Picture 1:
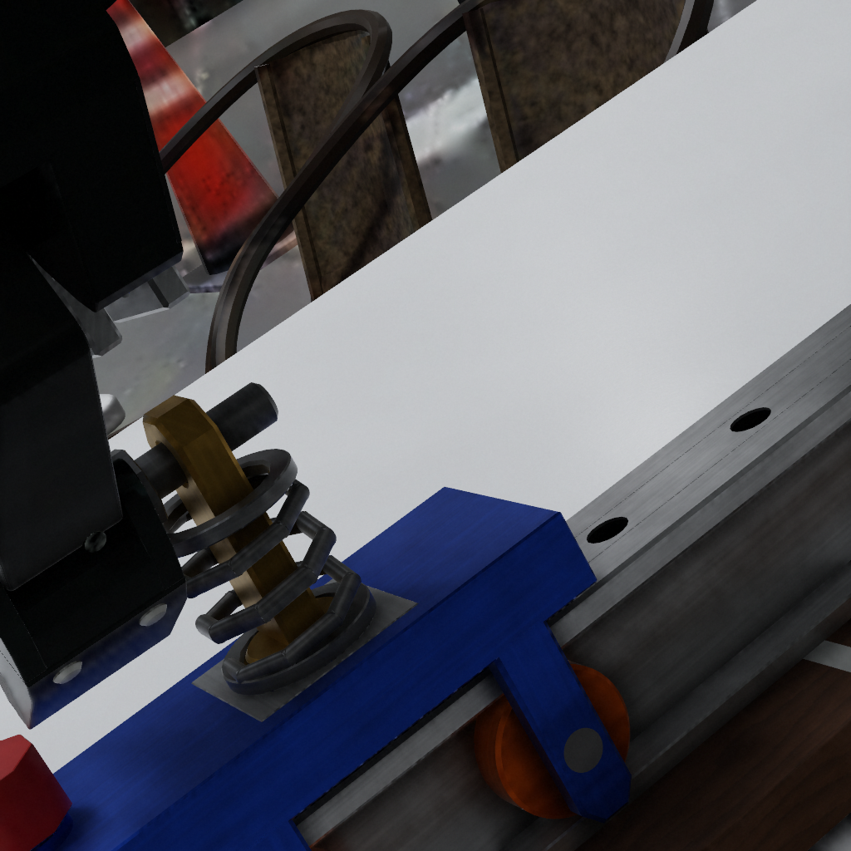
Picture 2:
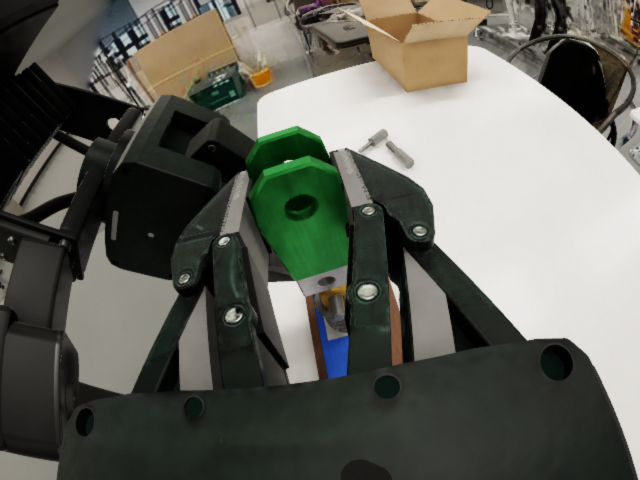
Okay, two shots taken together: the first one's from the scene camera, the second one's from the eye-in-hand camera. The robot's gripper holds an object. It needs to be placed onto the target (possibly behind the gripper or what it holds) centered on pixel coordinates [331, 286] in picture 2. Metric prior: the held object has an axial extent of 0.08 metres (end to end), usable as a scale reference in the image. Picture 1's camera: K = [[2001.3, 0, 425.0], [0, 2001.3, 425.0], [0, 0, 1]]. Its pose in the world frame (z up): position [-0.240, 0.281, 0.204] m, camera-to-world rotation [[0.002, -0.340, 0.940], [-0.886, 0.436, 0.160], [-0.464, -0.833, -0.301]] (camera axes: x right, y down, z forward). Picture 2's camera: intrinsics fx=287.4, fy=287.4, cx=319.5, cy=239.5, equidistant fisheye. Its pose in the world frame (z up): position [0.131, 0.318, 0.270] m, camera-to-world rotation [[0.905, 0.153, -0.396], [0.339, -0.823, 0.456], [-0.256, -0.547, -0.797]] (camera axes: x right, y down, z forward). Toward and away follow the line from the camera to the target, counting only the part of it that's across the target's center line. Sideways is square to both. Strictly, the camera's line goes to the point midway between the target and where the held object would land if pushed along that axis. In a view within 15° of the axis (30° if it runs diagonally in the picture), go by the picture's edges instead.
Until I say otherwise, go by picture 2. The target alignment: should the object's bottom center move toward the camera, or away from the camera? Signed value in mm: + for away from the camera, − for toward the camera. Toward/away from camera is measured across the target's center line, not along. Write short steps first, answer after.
Picture 2: bottom at [324, 274], target at [331, 286]
Picture 1: bottom at [120, 332], target at [165, 406]
Let g be the gap along the axis, d the offset away from picture 2's camera, and s the offset to the right in picture 2
s ≈ -0.2 mm
In picture 2 it looks 7.2 mm out along the axis: 0.47 g + 0.88 d = 7.2
In picture 1 it looks 14.3 mm out along the axis: 0.97 g - 0.11 d + 0.2 s = 14.3
Solving: g = 14.8 mm, d = 0.3 mm
So: -0.3

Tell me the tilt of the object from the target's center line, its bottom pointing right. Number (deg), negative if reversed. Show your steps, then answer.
Bottom at [324, 274]
50 mm back along its center line: [302, 211]
If it were straight, that would be at [292, 215]
The difference has a component of 11.4 px right
At about 2.61 px/mm, that's 11.4 / 2.61 = 4.4 mm
Its top leans asin(4.4 / 50) = 5° that way, so its bottom points left
So: -5

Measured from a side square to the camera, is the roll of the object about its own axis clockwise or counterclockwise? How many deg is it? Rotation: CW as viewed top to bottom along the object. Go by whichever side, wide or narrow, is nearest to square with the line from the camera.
Clockwise, 1 degree

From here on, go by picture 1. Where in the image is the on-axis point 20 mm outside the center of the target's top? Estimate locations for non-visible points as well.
[104, 304]

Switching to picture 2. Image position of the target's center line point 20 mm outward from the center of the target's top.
[322, 270]

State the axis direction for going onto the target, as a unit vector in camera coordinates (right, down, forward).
[0.26, 0.55, 0.80]

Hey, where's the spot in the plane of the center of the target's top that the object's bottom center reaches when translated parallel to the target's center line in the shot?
[330, 286]

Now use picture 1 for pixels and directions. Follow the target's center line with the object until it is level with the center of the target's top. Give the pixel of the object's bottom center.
[165, 407]

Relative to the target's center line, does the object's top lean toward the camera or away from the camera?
Away

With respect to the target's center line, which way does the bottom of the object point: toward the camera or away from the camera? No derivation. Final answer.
Toward
